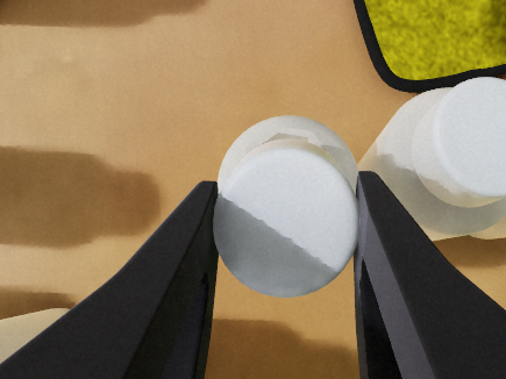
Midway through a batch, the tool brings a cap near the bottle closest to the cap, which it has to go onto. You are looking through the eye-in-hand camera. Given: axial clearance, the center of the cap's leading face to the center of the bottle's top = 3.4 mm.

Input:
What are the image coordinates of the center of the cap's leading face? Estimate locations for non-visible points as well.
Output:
x=288, y=201

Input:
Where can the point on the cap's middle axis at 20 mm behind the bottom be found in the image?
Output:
x=287, y=220

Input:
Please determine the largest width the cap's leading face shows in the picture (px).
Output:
127 px

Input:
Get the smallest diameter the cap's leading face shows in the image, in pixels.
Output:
124 px

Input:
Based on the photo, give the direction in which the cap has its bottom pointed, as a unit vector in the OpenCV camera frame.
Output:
[-0.05, 0.06, 1.00]

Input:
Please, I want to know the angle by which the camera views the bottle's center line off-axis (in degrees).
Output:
6.1°

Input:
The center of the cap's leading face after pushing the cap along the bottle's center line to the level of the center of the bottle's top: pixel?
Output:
x=288, y=202

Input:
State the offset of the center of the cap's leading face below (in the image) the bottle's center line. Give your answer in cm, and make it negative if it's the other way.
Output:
0.62

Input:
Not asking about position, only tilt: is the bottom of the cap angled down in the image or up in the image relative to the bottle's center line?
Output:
up

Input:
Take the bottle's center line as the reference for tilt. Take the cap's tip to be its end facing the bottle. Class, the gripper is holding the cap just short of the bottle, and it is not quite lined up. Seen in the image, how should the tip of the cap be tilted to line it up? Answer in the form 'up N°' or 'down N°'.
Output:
down 12.5°

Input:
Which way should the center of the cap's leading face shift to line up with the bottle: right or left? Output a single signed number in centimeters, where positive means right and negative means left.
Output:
-0.02

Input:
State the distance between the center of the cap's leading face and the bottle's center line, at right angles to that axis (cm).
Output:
0.62 cm
